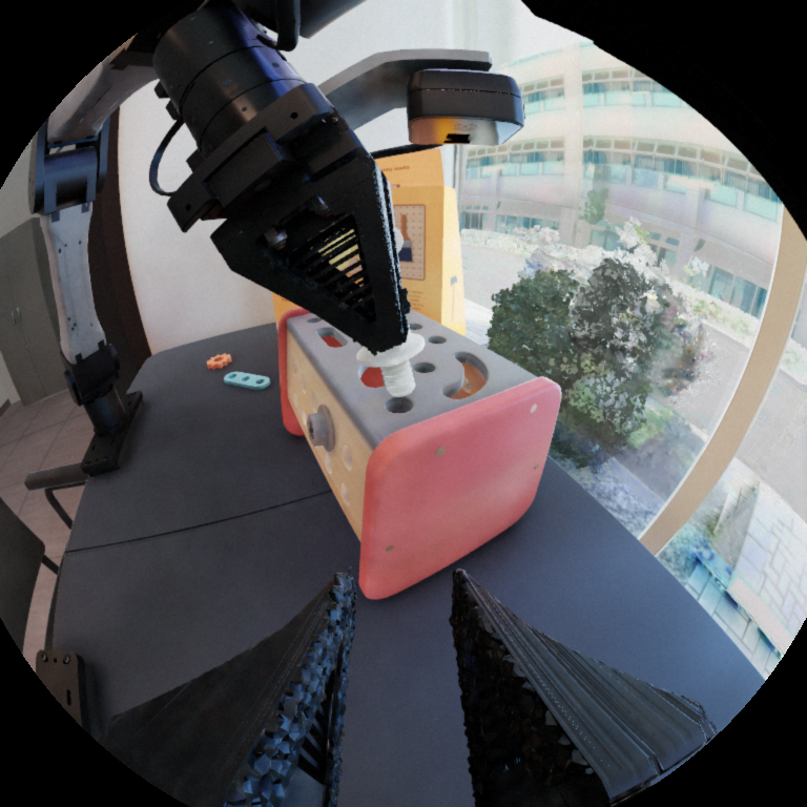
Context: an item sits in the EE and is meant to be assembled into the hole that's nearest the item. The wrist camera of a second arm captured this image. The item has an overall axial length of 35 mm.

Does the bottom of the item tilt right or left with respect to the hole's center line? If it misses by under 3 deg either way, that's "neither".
Right
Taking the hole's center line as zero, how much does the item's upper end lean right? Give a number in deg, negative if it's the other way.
-14
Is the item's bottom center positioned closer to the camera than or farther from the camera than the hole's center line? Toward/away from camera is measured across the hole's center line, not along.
Closer
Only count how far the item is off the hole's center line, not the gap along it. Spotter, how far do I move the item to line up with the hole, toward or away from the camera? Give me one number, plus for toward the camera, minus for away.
-2.8 mm
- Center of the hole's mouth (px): [398, 404]
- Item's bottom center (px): [402, 391]
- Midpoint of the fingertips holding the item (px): [393, 338]
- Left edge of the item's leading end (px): [390, 393]
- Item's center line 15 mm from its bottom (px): [395, 365]
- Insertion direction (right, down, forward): [-0.01, 0.83, 0.56]
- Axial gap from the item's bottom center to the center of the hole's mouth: 10.4 mm
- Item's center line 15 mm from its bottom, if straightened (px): [403, 365]
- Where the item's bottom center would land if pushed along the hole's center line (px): [402, 407]
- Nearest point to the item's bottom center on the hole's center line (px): [399, 388]
